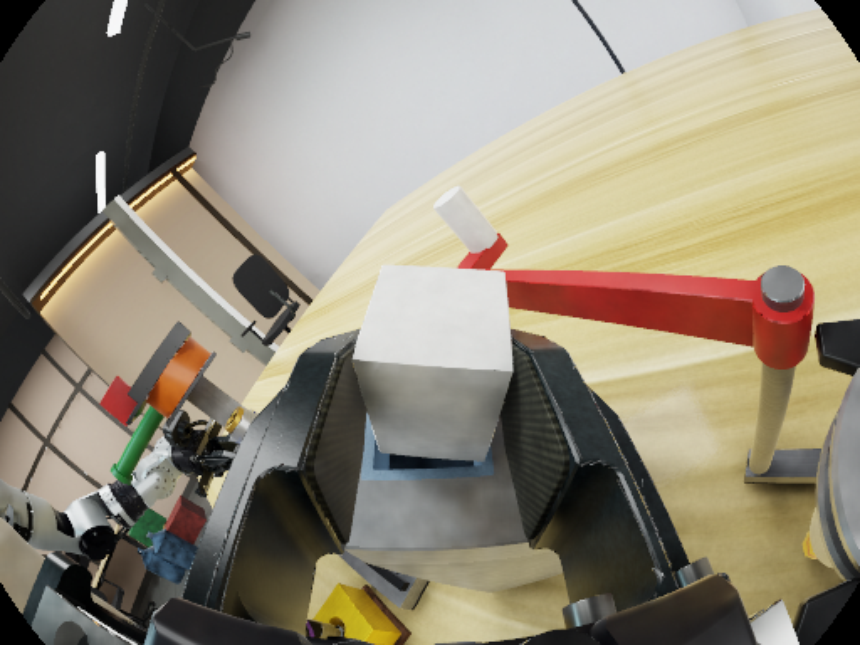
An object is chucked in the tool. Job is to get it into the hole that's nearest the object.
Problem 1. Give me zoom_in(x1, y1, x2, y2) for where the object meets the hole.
zoom_in(280, 240, 550, 510)
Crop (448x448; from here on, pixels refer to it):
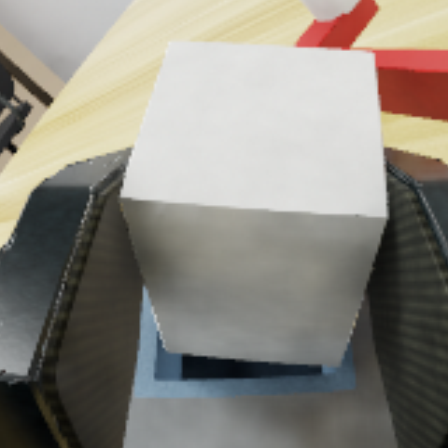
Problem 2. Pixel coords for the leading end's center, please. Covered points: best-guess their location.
(260, 287)
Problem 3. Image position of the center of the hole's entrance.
(242, 302)
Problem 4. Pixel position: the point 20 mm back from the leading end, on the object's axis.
(261, 226)
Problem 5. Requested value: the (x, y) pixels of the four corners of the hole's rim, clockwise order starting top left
(165, 238), (318, 230), (335, 373), (153, 380)
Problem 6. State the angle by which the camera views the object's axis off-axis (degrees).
30
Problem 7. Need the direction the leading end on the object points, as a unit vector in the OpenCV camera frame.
[0.01, 0.70, 0.71]
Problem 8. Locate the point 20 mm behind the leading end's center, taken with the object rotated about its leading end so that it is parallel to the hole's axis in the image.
(254, 223)
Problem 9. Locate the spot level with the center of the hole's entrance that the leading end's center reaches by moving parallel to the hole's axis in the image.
(260, 293)
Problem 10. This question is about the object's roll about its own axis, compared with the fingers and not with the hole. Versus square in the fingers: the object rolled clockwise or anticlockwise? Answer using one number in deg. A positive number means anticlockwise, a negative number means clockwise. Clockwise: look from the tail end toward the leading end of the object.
-7
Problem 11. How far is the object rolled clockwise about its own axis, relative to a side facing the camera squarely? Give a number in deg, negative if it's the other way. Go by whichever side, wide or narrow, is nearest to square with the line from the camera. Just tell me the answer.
4
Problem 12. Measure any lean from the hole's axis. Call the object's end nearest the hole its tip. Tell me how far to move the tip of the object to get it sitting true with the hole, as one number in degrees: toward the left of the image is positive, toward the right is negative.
-3°
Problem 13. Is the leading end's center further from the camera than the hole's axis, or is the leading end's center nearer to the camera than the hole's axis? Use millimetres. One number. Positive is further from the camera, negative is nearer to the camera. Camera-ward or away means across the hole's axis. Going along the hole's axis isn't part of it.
1
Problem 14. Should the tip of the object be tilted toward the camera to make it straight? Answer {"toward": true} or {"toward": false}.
{"toward": true}
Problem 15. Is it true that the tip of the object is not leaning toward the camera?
Yes
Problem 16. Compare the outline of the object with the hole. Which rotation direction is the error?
Clockwise
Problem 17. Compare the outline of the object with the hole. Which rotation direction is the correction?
Counterclockwise
